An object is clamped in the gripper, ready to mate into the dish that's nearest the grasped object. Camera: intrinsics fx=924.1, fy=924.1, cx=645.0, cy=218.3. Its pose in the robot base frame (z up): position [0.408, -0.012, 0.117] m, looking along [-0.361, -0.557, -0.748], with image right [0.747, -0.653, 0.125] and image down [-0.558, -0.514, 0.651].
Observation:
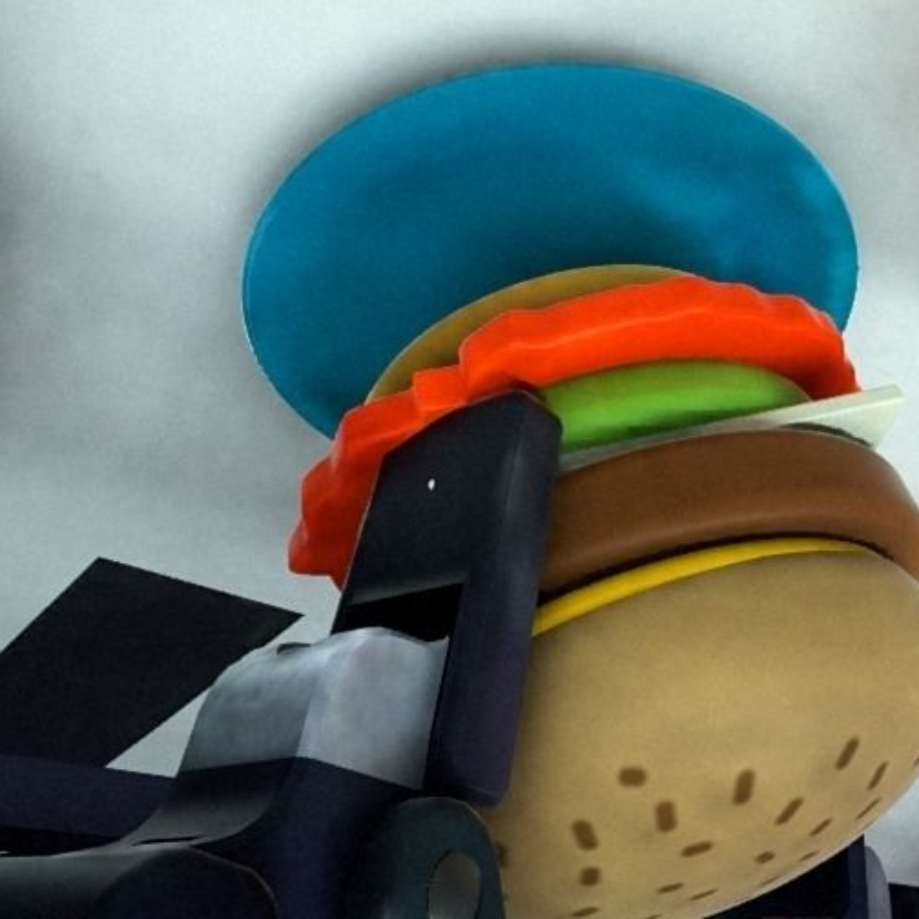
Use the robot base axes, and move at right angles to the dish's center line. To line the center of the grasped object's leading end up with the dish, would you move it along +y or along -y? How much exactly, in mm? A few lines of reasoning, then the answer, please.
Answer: Move right ≈ 0.3 mm, along [0.75, -0.66, 0.00]
Move to the far side ≈ 1.2 mm, along [-0.66, -0.75, 0.00]
y: 0.3 × -0.66 + 1.2 × -0.75 = -1.1 mm
Answer: -y, 1.1 mm
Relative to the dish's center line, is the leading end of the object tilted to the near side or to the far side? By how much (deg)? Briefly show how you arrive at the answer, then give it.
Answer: If it were straight, the object would be seen about 51° from end-on
It's seen about 57° from end-on
Its back end leans 57 - 51 = 6° to the far side, so its leading end points to the near side
Answer: Near side, 6 degrees
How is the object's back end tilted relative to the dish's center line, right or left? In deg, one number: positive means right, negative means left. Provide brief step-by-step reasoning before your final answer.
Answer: Leading end at [566, 392]
50 mm back along its center line: [662, 745]
If it were straight, that would be at [594, 748]
The difference has a component of 69.2 px right
At about 8.83 px/mm, that's 69.2 / 8.83 = 7.8 mm
Its back end leans asin(7.8 / 50) = 9° that way, so its leading end points left
Answer: 9
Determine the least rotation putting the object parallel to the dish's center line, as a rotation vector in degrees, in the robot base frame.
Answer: [-10, -4, 0]
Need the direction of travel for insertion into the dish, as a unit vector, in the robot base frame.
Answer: [0.00, 0.00, -1.00]
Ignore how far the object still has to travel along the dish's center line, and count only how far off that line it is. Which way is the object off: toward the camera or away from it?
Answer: Toward the camera, 1.2 mm.
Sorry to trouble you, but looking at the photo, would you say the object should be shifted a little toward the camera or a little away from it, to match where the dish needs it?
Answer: away
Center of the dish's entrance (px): [563, 324]
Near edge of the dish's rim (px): [545, 91]
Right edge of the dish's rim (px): [831, 300]
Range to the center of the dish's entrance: 15.4 cm
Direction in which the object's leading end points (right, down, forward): [-0.28, -0.69, 0.67]
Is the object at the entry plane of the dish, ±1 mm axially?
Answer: No
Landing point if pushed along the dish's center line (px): [560, 319]
